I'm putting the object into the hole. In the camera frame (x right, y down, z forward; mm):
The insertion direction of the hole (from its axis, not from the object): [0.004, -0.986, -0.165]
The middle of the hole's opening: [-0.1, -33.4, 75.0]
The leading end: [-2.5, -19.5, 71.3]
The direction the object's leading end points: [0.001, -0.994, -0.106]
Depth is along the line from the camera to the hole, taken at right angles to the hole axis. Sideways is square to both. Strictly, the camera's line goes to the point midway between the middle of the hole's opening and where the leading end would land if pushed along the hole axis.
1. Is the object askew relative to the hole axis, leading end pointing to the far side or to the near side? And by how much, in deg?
Far side, 3°
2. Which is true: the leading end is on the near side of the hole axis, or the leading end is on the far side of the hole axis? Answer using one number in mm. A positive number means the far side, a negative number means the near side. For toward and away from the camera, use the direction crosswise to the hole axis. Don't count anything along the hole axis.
-5.9
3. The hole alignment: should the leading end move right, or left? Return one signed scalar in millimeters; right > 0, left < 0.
2.4
